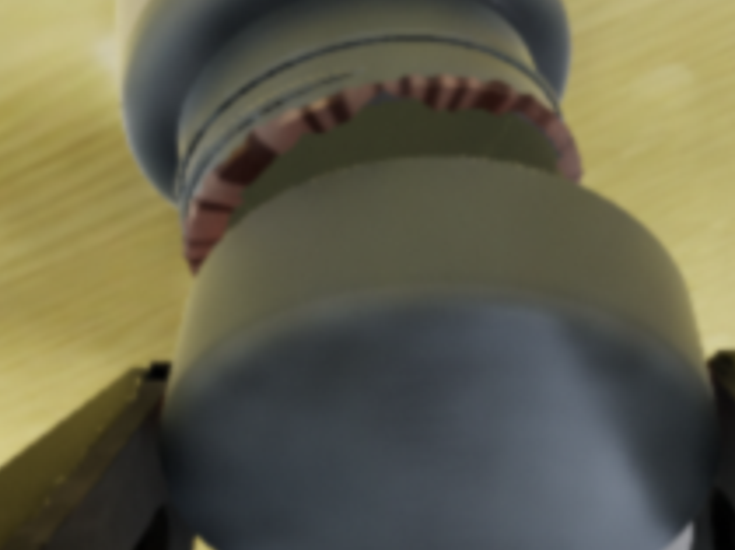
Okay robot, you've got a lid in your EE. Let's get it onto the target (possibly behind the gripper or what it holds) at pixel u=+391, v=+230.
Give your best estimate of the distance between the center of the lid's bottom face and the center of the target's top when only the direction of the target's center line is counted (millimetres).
11.3 mm
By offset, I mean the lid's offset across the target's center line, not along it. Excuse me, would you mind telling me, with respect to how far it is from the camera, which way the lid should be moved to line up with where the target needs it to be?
Nearer the camera
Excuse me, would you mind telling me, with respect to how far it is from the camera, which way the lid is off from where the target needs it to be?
Too far from the camera
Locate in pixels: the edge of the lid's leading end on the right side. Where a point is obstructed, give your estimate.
[694, 323]
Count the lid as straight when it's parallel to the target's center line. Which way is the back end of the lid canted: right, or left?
It's canted left.
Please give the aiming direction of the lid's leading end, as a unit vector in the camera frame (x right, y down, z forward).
[0.00, -0.58, 0.82]
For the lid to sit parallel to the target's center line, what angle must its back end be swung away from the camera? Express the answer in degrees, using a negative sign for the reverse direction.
+15
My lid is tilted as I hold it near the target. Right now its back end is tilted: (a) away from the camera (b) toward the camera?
b
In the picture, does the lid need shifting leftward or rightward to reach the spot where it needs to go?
It needs shifting leftward.
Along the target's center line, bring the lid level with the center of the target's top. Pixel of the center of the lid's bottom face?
[412, 270]
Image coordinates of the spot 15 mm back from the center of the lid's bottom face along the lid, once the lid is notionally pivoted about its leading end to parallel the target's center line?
[479, 498]
